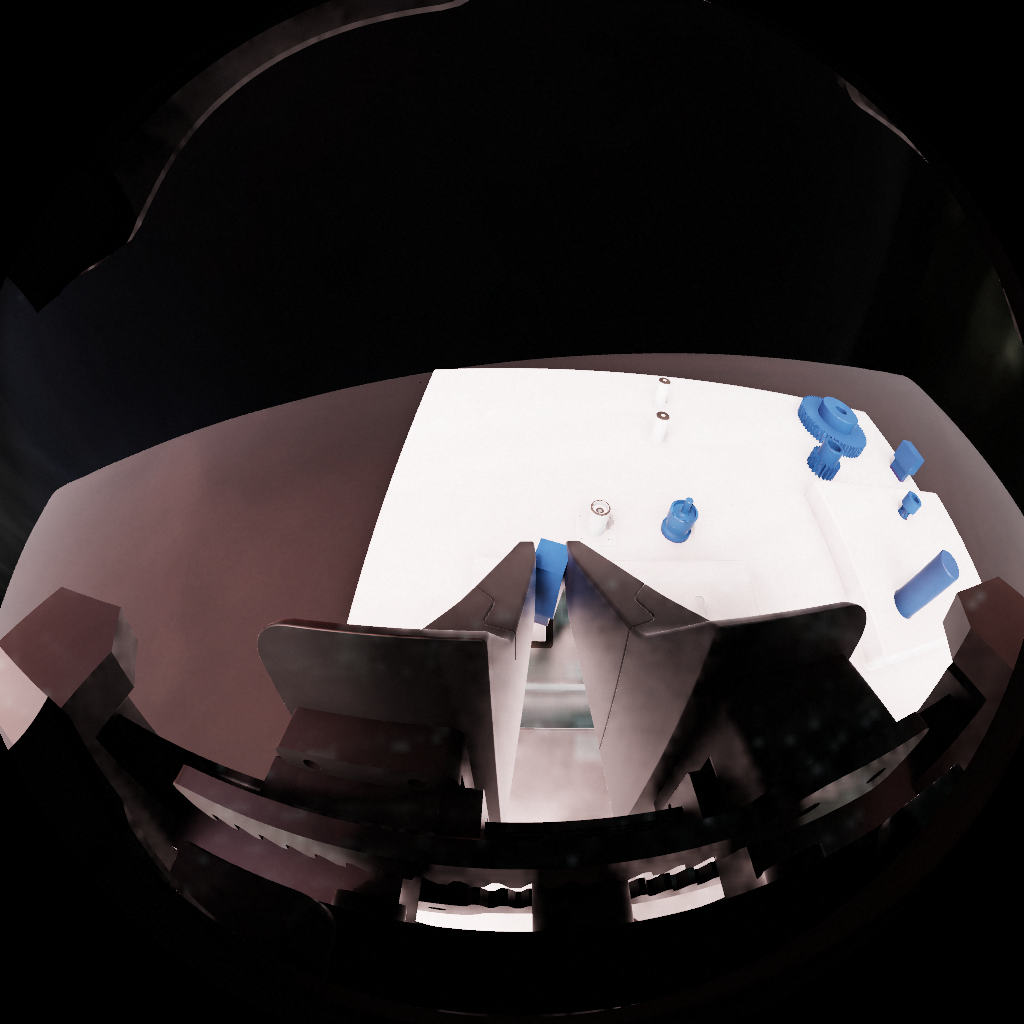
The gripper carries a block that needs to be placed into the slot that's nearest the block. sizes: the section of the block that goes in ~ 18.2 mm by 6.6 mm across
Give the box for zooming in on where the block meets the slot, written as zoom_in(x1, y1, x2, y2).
zoom_in(460, 530, 620, 690)
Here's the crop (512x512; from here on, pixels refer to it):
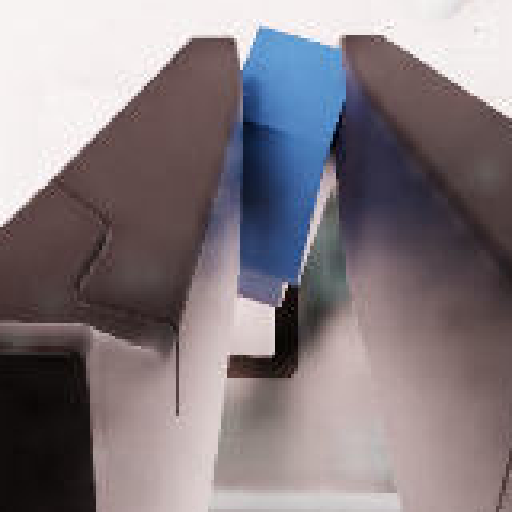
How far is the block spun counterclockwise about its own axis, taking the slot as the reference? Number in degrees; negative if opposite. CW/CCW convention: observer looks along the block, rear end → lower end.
-17.3
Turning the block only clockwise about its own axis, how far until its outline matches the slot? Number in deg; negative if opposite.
-17.3
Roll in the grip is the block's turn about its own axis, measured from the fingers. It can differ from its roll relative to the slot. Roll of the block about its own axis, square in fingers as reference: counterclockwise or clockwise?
Clockwise
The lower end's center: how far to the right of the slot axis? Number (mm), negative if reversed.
2.9
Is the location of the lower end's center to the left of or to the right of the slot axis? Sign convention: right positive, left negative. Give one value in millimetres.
2.9
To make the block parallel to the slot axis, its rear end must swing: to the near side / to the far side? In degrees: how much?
0.9° to the near side
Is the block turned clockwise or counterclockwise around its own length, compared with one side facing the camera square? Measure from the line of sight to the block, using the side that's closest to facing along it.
Clockwise
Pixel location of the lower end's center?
(275, 221)
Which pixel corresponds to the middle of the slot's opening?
(243, 275)
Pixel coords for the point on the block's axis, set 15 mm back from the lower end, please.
(285, 147)
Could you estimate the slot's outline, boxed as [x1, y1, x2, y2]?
[206, 197, 277, 356]
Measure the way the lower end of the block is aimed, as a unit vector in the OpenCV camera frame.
[0.02, 0.64, 0.77]
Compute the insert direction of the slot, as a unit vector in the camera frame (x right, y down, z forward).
[0.02, 0.63, 0.78]
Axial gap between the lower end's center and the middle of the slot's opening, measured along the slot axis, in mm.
14.7 mm
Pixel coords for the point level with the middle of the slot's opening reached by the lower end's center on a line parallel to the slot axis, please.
(268, 278)
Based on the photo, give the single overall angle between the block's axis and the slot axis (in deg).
1.0
